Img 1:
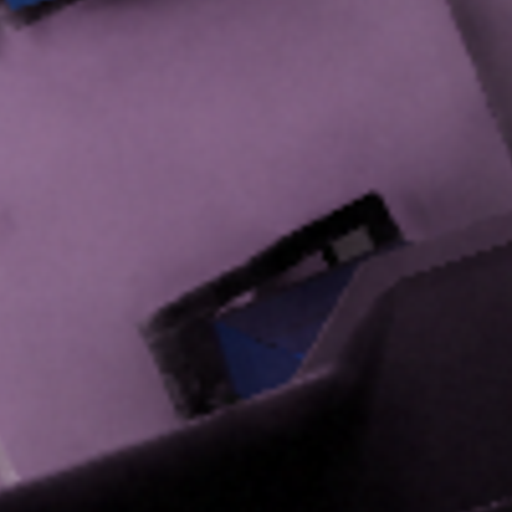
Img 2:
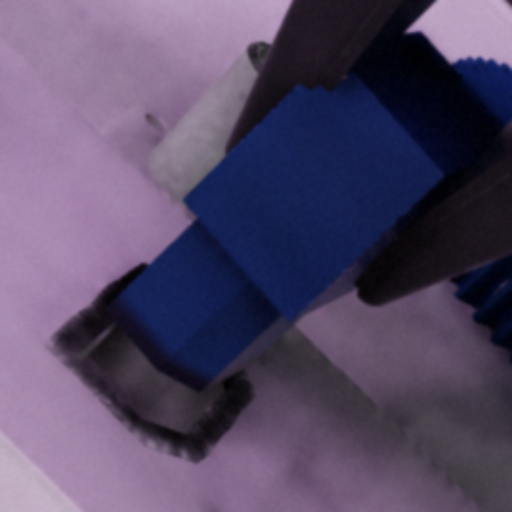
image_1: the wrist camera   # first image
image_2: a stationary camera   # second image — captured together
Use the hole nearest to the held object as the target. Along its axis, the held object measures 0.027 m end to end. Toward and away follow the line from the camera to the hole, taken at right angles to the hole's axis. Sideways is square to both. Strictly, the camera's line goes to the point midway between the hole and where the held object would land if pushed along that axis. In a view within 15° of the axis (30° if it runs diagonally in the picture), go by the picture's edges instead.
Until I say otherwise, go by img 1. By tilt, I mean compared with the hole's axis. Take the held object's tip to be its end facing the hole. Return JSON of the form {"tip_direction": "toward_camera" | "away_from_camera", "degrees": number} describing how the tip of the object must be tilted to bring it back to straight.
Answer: {"tip_direction": "away_from_camera", "degrees": 2}
